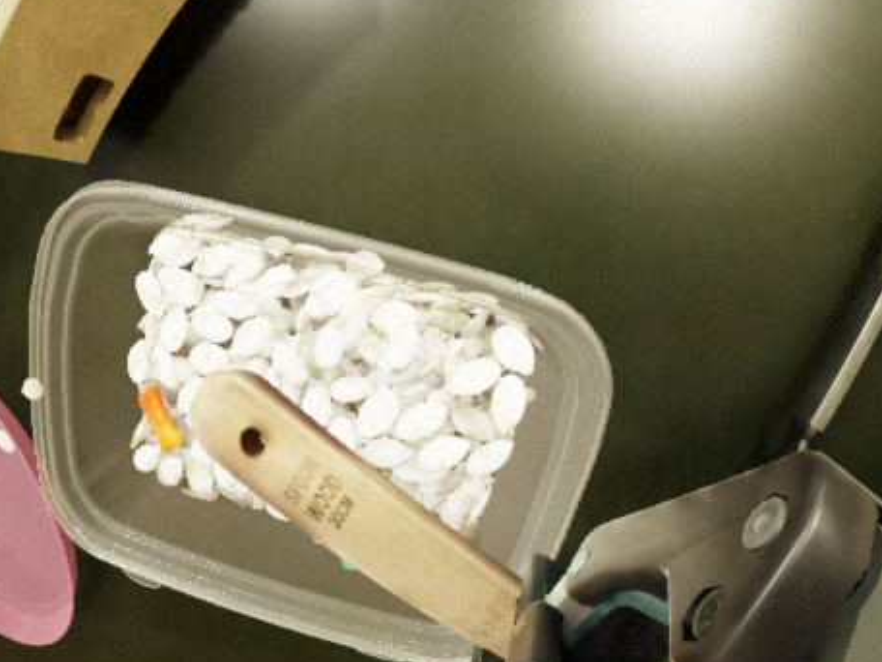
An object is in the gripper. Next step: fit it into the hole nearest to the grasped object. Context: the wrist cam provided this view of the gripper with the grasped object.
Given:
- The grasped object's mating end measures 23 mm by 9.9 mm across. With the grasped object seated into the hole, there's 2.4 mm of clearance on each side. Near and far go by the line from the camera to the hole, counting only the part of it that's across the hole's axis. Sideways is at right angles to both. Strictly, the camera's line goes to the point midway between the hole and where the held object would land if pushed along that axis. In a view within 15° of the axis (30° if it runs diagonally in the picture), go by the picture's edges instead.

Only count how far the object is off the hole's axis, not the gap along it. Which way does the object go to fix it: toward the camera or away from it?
Toward the camera, 3 mm.

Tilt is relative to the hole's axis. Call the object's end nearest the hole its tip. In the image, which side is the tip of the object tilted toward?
Left

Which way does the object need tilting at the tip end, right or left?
Right

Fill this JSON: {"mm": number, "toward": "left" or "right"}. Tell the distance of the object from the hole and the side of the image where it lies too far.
{"mm": 6, "toward": "left"}

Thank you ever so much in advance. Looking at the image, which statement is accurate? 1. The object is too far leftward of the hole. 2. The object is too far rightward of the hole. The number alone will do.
1

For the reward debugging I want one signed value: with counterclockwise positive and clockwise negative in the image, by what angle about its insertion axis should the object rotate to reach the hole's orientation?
9°

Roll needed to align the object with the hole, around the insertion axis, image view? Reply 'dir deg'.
ccw 9
